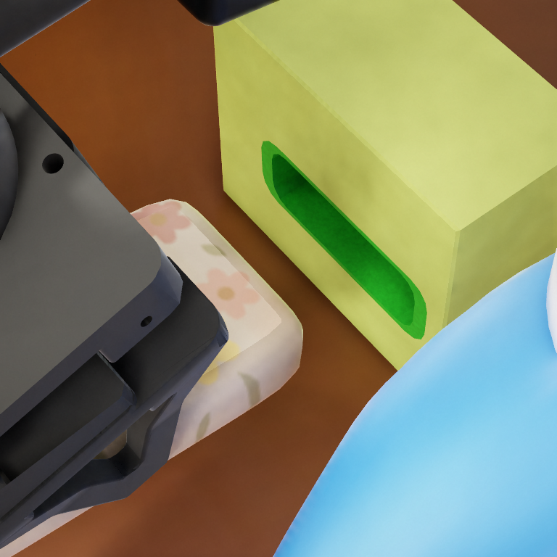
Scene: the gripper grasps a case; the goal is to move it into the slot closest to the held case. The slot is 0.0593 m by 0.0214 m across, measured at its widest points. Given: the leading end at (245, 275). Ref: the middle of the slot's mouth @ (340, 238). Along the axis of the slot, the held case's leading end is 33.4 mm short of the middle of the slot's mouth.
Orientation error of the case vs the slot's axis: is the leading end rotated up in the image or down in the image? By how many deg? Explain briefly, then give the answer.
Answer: Leading end at (245, 275)
10 mm back along its center line: (213, 293)
If it were straight, that would be at (213, 296)
The difference has a component of 2.1 px up in the image
At about 4.04 px/mm, that's 2.1 / 4.04 = 0.5 mm
Its rear end leans asin(0.5 / 10) = 3° that way, so its leading end points down in the image
So: 3° down
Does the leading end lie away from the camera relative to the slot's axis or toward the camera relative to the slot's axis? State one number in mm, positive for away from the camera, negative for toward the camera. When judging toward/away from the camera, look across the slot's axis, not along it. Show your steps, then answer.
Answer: Leading end at (245, 275), slot at (340, 238)
Gap along the axis ≈ 33.4 mm
Pushed straight in, it lands at (348, 209)
Its miss has a component of 22.7 px toward the camera
Scale that way ≈ 1.49 px/mm
Offset = 22.7 / 1.49 = 15.2 mm
So: -15.2
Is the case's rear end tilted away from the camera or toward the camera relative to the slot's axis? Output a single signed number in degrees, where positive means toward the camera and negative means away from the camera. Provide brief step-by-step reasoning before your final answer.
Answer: Leading end at (245, 275)
10 mm back along its center line: (213, 293)
If it were straight, that would be at (213, 296)
The difference has a component of 1.4 px toward the camera
At about 1.22 px/mm, that's 1.4 / 1.22 = 1.1 mm
Its rear end leans asin(1.1 / 10) = 6° that way, so its leading end points away from the camera
So: 6
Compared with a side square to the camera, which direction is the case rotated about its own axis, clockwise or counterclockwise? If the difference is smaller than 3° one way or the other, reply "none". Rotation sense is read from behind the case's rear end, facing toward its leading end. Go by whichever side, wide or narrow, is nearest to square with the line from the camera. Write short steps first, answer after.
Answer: Across its leading end, its midline runs from (187, 215) to (306, 339)
Square to the camera, that would run from (197, 192) to (293, 359)
So it's rolled about 31° counterclockwise
So: counterclockwise
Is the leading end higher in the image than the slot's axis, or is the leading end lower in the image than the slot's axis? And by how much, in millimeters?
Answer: 5.4 mm higher
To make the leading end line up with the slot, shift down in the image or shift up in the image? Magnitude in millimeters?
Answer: 5.4 mm down
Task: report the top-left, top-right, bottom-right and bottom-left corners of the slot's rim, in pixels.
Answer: (271, 145), (416, 288), (411, 334), (272, 193)
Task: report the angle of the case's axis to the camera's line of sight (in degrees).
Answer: 64
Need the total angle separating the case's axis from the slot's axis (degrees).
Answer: 7
